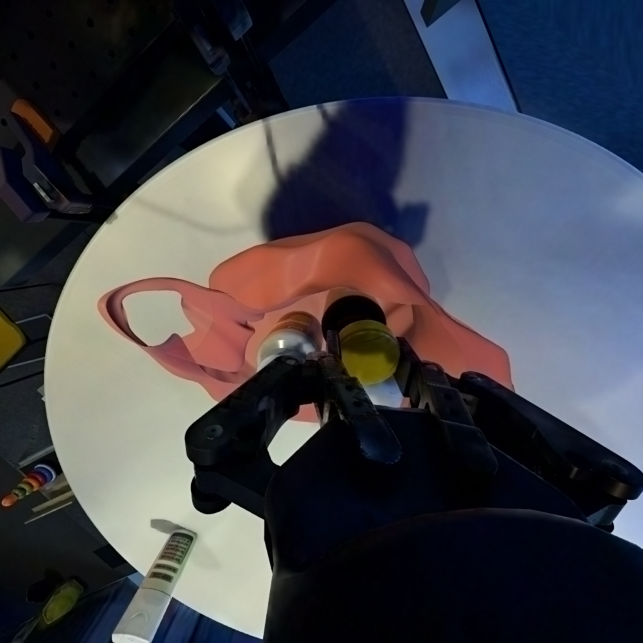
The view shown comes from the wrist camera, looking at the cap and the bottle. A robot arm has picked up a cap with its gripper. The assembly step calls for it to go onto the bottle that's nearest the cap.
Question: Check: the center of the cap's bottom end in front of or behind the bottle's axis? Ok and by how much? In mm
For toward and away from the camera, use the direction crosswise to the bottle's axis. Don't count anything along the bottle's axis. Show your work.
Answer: Leading end at (364, 346), bottle at (355, 340)
Gap along the axis ≈ 4.8 mm
Pushed straight on, it lands at (364, 344)
Its miss has a component of 5.1 px away from the viewer
Scale that way ≈ 1.38 px/mm
Offset = 5.1 / 1.38 = 3.7 mm
Answer: behind, 3.7 mm

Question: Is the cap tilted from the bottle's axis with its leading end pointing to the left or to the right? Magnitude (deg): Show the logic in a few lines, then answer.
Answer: Leading end at (364, 346)
10 mm back along its center line: (366, 356)
If it were straight, that would be at (366, 353)
The difference has a component of 0.0 px to the left
At about 1.64 px/mm, that's 0.0 / 1.64 = 0.0 mm
Its tail end leans asin(0.0 / 10) = 0° that way
Answer: 0 degrees

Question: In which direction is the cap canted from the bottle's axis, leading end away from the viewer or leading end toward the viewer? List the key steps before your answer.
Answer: If it were straight, the cap would be seen about 25° from end-on
It's seen about 35° from end-on
Its tail end leans 35 - 25 = 10° away from the viewer, so its leading end points toward the viewer
Answer: toward

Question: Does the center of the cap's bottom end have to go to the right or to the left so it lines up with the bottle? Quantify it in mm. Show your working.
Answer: Leading end at (364, 346), bottle at (355, 340)
Gap along the axis ≈ 4.8 mm
Pushed straight on, it lands at (364, 344)
Its miss has a component of 7.7 px to the right
Scale that way ≈ 1.51 px/mm
Offset = 7.7 / 1.51 = 5.1 mm
Answer: left, 5.1 mm
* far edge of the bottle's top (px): (359, 361)
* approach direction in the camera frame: [0.07, -0.32, 0.95]
